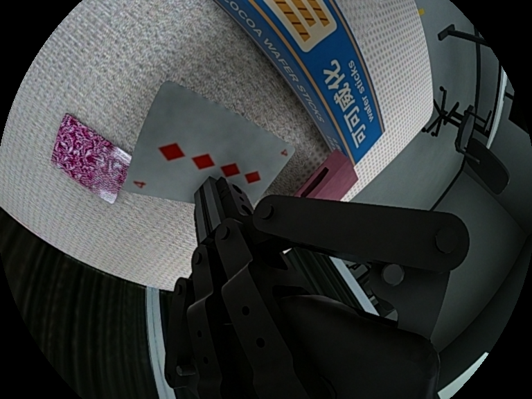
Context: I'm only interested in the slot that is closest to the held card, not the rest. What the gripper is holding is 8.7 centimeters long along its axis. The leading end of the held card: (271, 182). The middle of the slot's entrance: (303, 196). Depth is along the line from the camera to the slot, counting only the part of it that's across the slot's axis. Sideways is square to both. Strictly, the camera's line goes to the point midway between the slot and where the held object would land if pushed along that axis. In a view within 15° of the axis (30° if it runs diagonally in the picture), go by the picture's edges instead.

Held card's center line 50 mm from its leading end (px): (207, 161)
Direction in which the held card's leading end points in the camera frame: [0.66, 0.15, 0.73]
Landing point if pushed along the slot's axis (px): (295, 193)
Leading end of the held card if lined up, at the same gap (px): (280, 185)

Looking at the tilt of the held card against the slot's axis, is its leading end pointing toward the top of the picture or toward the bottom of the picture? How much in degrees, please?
Up, 4°

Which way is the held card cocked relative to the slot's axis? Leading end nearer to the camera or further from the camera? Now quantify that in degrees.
Nearer, 6°

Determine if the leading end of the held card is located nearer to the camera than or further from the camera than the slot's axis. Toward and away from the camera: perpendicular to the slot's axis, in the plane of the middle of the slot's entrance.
Further
